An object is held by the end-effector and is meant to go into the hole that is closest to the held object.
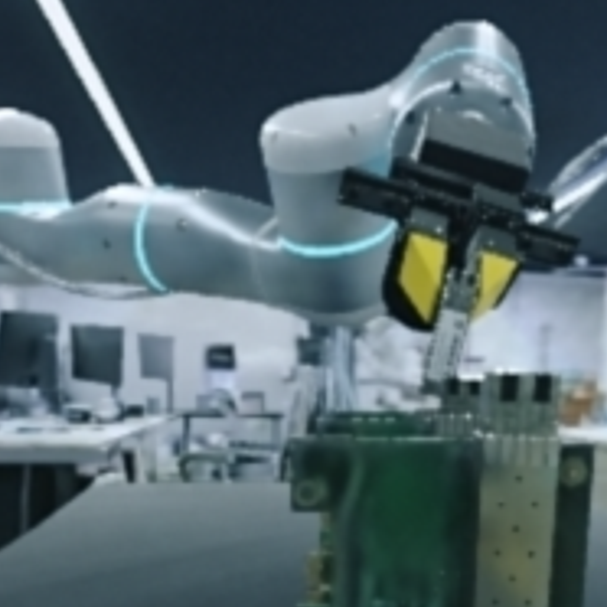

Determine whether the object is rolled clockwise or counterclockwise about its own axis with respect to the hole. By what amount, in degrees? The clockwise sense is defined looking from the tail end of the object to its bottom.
Can't tell exactly from this view: somewhere between 10° clockwise and 38° counterclockwise. I'd look again from closer, or from another side.

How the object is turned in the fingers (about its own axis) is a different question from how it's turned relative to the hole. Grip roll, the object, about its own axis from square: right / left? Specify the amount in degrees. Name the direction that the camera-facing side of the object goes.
Unclear from this view: probably between 12° left and 36° right. I'd look again from closer, or from another side.

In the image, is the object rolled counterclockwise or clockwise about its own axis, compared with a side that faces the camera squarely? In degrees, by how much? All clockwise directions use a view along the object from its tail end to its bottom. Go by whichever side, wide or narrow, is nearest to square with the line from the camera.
Unclear from this view: somewhere between 10° clockwise and 38° counterclockwise. I'd look again from closer, or from another side.

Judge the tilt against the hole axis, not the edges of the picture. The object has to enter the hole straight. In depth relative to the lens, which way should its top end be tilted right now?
Toward the lens

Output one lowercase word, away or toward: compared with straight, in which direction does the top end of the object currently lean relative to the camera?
away

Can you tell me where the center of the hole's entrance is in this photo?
(434,408)

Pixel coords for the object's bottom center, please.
(433,397)

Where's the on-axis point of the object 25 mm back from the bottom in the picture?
(446,343)

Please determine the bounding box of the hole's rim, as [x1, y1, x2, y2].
[416, 407, 452, 408]

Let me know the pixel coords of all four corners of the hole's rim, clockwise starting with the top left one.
(416,407), (448,408), (452,408), (418,408)

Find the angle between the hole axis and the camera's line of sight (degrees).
88

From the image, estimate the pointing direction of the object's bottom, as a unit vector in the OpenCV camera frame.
[-0.25, 0.96, -0.12]

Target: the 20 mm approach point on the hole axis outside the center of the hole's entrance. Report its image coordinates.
(435,361)

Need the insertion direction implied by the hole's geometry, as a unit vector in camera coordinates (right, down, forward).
[-0.02, 0.99, 0.13]

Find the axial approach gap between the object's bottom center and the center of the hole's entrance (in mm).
4.4

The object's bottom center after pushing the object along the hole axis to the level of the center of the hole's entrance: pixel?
(432,407)

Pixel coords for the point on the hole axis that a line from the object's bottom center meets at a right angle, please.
(434,397)

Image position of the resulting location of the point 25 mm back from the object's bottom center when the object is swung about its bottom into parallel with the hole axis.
(435,338)
